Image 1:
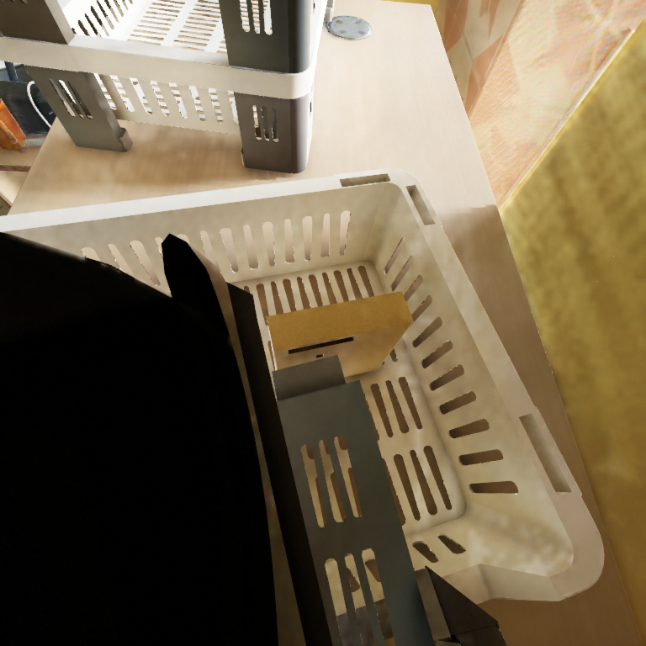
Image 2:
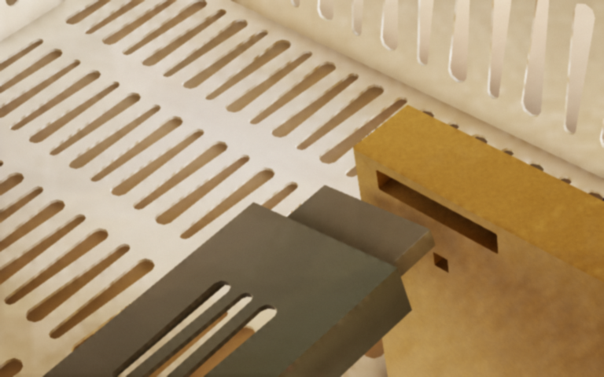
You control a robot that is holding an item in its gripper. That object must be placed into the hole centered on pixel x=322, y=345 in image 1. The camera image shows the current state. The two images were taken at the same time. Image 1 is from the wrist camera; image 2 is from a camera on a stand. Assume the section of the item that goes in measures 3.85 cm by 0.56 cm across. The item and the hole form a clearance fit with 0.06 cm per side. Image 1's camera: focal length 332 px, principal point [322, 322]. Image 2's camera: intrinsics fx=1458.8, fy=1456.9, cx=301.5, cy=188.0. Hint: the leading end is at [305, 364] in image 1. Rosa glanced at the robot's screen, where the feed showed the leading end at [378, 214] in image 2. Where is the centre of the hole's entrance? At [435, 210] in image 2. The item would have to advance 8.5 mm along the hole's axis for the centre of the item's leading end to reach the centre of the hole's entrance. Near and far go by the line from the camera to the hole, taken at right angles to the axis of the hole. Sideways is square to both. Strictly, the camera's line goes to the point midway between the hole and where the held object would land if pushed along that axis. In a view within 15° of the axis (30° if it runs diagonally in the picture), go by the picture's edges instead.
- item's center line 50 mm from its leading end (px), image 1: [326, 456]
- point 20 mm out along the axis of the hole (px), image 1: [331, 378]
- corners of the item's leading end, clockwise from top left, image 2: [323, 184], [430, 229], [435, 246], [329, 200]
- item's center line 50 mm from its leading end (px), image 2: [236, 338]
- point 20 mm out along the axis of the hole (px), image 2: [381, 256]
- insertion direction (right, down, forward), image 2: [0.70, -0.54, 0.46]
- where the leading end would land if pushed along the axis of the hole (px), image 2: [400, 195]
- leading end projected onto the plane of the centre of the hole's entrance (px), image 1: [302, 350]

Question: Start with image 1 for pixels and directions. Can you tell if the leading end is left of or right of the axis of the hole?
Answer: left

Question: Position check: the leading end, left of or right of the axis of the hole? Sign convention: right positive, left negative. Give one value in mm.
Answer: -12

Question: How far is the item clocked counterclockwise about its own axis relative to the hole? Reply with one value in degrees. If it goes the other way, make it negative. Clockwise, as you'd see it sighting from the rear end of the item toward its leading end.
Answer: 9

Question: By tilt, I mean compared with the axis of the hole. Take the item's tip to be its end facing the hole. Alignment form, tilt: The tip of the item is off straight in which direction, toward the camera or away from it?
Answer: The tip is off straight by 3° toward the camera.

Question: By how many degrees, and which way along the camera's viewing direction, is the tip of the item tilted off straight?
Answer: 3° toward the camera

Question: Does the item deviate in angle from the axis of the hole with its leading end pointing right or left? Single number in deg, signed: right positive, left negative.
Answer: 1

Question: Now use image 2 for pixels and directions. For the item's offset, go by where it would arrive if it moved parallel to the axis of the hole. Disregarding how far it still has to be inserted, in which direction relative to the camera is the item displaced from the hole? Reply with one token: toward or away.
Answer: away

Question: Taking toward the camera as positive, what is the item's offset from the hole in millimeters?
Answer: -8 mm
